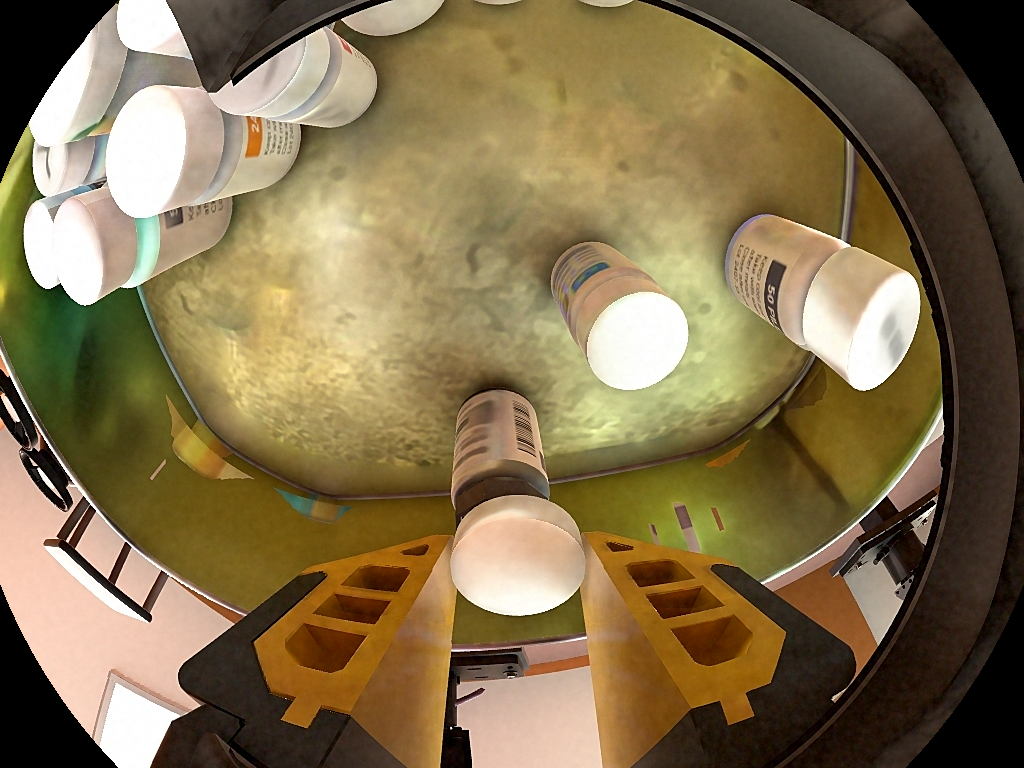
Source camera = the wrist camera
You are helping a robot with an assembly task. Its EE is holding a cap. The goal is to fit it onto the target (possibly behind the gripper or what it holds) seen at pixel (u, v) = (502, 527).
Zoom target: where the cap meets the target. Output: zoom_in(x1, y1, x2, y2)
zoom_in(380, 430, 630, 680)
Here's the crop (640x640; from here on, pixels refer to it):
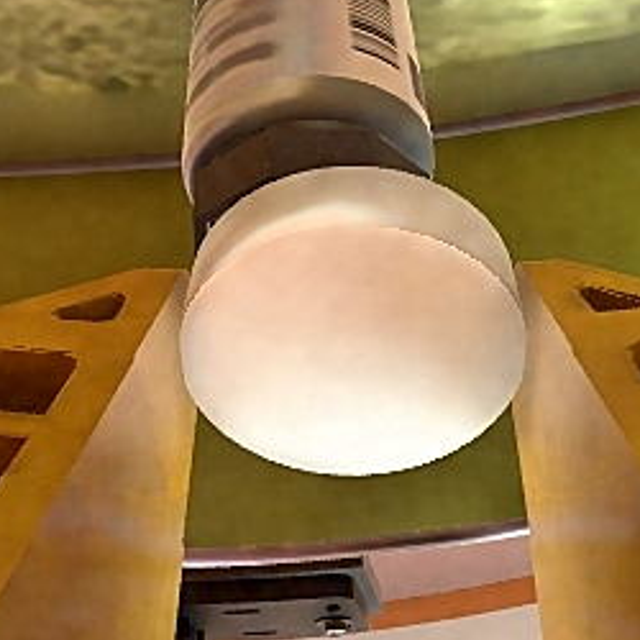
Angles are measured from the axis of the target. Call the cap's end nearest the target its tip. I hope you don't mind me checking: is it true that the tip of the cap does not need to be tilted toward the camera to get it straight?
No
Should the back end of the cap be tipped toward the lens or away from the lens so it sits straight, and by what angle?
Away from the lens, 18.9°
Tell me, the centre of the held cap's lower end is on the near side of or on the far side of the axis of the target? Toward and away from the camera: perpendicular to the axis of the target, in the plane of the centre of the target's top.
near side
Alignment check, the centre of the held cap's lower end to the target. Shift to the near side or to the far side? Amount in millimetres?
1.9 mm to the far side
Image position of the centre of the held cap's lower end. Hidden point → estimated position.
[352, 298]
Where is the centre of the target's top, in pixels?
[312, 250]
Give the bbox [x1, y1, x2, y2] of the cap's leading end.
[192, 163, 513, 409]
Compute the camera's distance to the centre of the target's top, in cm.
10.8 cm
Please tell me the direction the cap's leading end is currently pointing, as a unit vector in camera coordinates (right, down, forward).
[0.01, -0.25, 0.97]
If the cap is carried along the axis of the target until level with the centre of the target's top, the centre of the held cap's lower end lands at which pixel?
[347, 238]
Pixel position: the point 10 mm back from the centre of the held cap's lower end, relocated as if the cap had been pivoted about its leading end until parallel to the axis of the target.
[359, 382]
